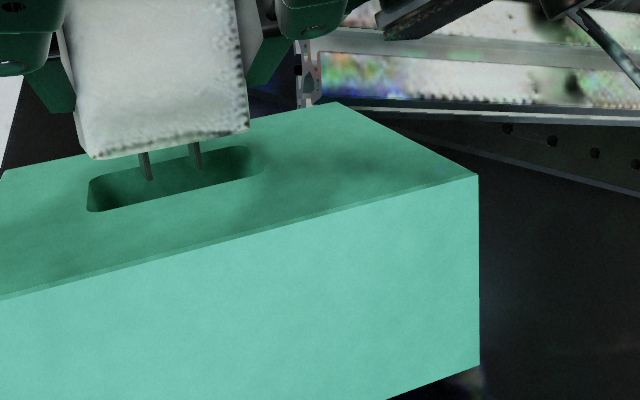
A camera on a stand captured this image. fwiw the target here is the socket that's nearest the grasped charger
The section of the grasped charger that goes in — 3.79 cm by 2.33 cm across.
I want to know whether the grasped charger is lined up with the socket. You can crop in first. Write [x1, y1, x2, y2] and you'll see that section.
[30, 0, 330, 300]
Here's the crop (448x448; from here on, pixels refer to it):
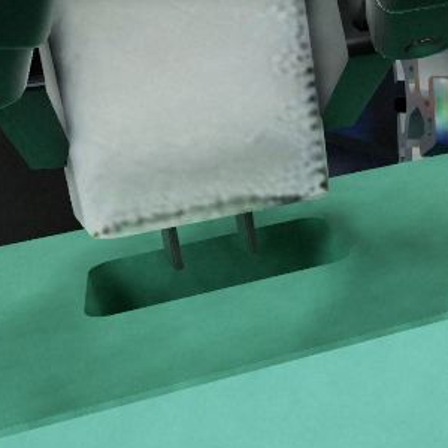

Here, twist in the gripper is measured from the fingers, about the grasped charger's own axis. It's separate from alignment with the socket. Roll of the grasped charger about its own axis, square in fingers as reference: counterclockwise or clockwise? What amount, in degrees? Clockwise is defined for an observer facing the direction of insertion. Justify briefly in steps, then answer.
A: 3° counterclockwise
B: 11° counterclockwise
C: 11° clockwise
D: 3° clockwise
Across its leading end, its midline runs from (170, 267) to (253, 249)
Square in the fingers, that would run from (169, 265) to (255, 251)
So it's rolled about 11° counterclockwise
So: B

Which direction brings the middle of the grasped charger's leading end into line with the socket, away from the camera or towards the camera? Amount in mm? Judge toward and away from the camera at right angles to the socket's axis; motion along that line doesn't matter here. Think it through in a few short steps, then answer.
Leading end at (213, 257), socket at (216, 261)
Gap along the axis ≈ 0.8 mm
Pushed straight in, it lands at (214, 262)
Its miss has a component of 0.7 px towards the camera
Scale that way ≈ 1.9 px/mm
Offset = 0.7 / 1.9 = 0.4 mm
So: Away, 0.4 mm

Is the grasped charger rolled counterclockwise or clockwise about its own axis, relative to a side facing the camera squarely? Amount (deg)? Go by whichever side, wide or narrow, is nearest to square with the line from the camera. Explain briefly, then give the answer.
Across its leading end, its midline runs from (170, 267) to (253, 249)
Square to the camera, that would run from (169, 264) to (255, 251)
So it's rolled about 14° counterclockwise
So: Counterclockwise, 14°

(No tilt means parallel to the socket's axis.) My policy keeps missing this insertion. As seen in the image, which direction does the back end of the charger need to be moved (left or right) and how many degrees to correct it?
Left, 4 degrees

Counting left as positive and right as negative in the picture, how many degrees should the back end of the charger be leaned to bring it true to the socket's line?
4°

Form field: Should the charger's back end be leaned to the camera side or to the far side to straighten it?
The back end should be leaned 3° to the camera side.

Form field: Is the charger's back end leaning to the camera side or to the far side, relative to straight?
The back end leans 3° to the far side.

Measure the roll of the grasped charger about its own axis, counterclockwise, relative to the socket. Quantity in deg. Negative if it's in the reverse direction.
11
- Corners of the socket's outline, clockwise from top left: (87, 264), (319, 214), (356, 257), (83, 321)
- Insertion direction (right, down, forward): [0.12, 0.91, 0.40]
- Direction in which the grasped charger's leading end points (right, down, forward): [0.07, 0.94, 0.34]
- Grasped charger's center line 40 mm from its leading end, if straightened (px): (152, 7)
